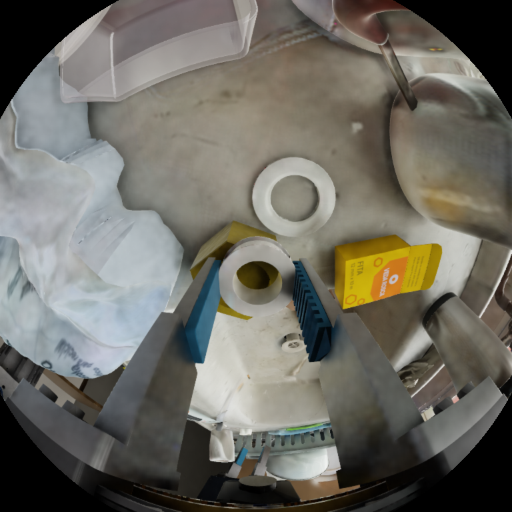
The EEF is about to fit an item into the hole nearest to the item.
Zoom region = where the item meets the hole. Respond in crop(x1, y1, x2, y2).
crop(110, 150, 320, 360)
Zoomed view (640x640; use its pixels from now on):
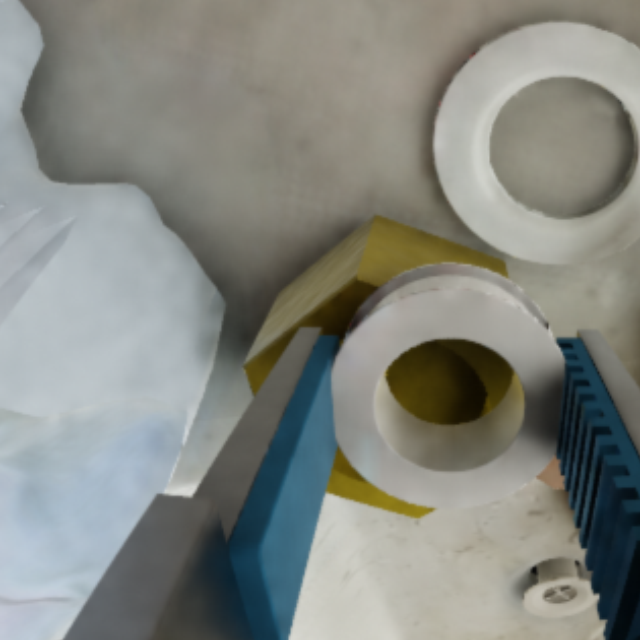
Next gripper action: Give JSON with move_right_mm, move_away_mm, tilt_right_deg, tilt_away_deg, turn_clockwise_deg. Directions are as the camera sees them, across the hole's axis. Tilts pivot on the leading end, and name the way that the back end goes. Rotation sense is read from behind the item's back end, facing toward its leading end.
{"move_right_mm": -9.8, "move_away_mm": 14.8, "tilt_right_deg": 1, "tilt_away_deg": 11, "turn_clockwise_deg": 0}
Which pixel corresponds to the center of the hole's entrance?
(391, 416)
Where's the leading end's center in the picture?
(449, 367)
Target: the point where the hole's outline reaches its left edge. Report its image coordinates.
(293, 409)
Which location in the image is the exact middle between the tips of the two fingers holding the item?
(449, 379)
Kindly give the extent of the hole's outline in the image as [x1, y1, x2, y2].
[293, 331, 490, 486]
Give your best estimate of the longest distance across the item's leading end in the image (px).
213 px
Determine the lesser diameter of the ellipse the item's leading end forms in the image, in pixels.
196 px
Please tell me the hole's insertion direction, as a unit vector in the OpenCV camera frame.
[0.00, -0.50, 0.87]
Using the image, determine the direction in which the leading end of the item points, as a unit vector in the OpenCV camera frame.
[0.00, -0.33, 0.95]
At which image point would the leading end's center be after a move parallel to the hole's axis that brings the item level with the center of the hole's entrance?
(449, 354)
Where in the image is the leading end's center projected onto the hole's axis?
(389, 430)
